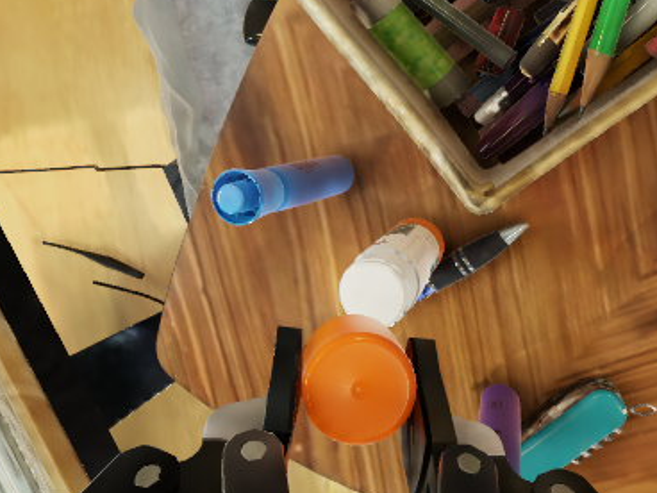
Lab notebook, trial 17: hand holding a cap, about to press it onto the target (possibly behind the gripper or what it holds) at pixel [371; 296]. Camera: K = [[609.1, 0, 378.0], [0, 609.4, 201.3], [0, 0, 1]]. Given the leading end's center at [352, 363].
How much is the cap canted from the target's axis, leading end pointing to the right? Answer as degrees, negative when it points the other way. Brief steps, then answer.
Leading end at [352, 363]
20 mm back along its center line: [360, 384]
If it were straight, that would be at [333, 393]
The difference has a component of 26.4 px to the right
At about 3.98 px/mm, that's 26.4 / 3.98 = 6.6 mm
Its rear end leans asin(6.6 / 20) = 19° that way, so its leading end points to the left
=> -19
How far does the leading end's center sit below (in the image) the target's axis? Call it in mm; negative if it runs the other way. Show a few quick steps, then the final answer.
Leading end at [352, 363], target at [371, 296]
Gap along the axis ≈ 37.4 mm
Pushed straight on, it lands at [379, 322]
Its miss has a component of 25.4 px toward the bottom of the picture
Scale that way ≈ 2.9 px/mm
Offset = 25.4 / 2.9 = 8.8 mm
=> 8.8
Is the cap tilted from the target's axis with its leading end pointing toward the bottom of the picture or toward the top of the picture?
Down
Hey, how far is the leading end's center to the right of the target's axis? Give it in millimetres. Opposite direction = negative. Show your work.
Leading end at [352, 363], target at [371, 296]
Gap along the axis ≈ 37.4 mm
Pushed straight on, it lands at [379, 322]
Its miss has a component of 7.7 px to the right
Scale that way ≈ 2.92 px/mm
Offset = 7.7 / 2.92 = 2.6 mm
=> 2.6
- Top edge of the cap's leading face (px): [352, 312]
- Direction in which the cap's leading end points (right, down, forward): [-0.14, 0.00, 0.99]
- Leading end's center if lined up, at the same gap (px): [343, 331]
